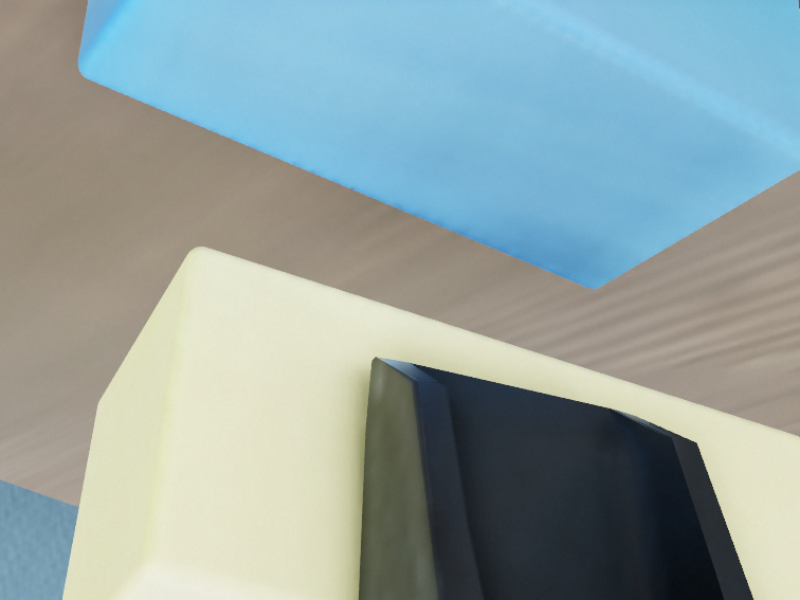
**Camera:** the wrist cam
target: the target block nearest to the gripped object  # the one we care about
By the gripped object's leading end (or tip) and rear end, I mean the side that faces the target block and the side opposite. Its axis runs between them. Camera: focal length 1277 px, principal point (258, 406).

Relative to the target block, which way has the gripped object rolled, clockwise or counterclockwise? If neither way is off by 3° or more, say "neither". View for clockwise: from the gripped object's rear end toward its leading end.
Counterclockwise

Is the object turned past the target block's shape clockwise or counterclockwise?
counterclockwise

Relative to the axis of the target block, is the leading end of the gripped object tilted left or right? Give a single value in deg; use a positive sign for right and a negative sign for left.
0

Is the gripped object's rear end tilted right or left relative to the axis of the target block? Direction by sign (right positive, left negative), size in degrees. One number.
0

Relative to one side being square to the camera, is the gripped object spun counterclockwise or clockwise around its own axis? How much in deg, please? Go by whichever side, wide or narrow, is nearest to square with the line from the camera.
Clockwise, 28°

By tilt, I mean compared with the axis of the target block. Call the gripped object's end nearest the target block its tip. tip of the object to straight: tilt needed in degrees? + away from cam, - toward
-5°

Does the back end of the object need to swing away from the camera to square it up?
Yes

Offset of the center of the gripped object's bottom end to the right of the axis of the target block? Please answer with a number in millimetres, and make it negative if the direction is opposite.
-1

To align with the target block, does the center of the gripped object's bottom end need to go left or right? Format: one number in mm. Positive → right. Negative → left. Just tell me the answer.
1

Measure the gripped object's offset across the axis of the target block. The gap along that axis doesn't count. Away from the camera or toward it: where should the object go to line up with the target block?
Toward it

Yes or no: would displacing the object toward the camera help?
Yes
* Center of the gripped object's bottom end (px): (444, 416)
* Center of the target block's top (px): (453, 120)
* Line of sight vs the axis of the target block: 51°
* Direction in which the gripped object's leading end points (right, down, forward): [0.09, -0.86, 0.51]
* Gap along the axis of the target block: 19 mm
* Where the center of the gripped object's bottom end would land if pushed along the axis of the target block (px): (446, 248)
